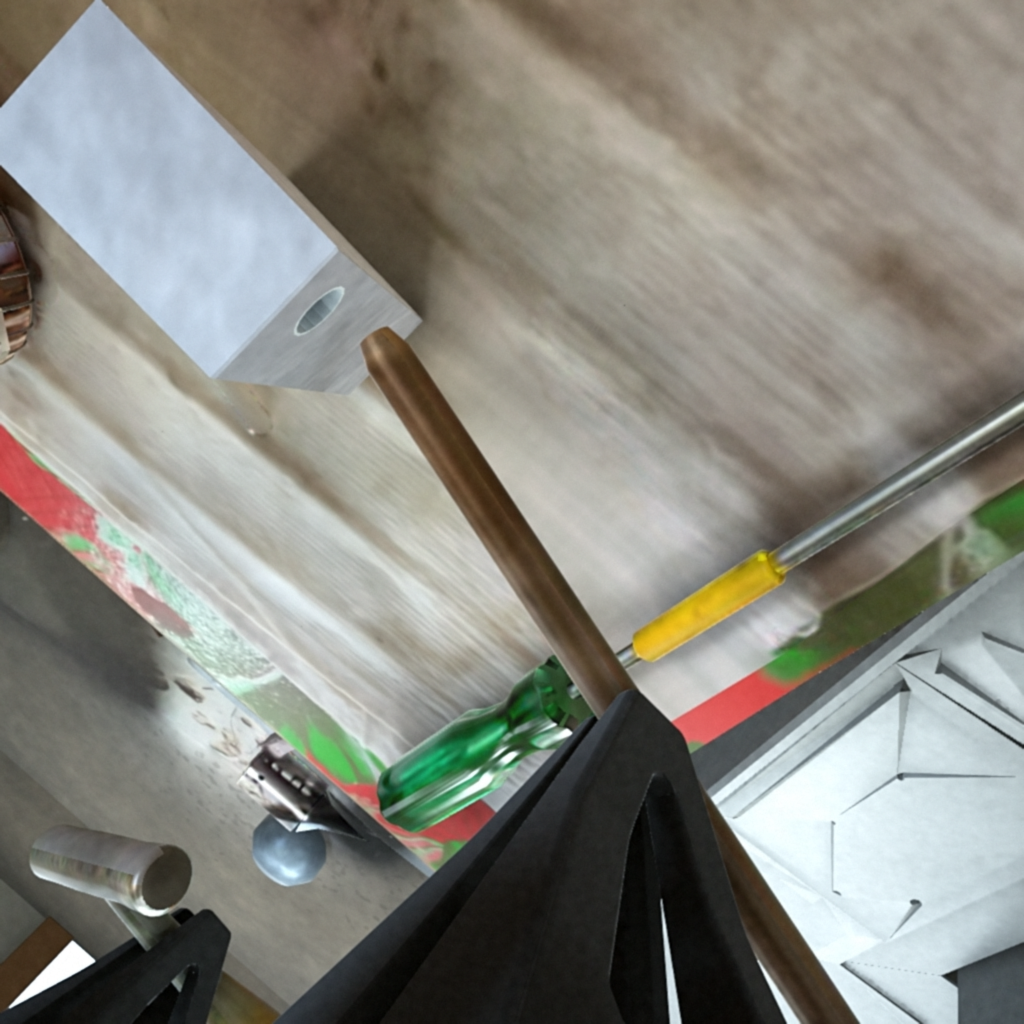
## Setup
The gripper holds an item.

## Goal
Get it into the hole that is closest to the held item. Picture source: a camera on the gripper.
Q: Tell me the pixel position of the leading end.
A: (374,336)
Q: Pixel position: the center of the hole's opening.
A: (319,311)
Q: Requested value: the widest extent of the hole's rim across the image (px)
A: 62 px
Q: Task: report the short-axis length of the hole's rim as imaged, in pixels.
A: 18 px
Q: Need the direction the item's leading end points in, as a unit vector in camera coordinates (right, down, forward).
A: [-0.55, -0.83, 0.00]
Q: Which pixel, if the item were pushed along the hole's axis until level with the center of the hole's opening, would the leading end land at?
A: (337,298)
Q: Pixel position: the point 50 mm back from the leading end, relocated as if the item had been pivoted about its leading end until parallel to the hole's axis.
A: (569,539)
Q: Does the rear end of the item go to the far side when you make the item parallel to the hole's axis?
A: yes
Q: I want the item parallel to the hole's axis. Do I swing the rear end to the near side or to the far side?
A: far side
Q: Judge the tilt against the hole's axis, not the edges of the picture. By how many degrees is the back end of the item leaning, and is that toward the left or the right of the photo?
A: 10°, toward the left.
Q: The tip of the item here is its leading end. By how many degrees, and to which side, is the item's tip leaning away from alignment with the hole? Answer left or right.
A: 10 degrees, right
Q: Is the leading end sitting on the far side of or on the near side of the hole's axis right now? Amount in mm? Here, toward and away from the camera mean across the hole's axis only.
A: far side, 1.8 mm
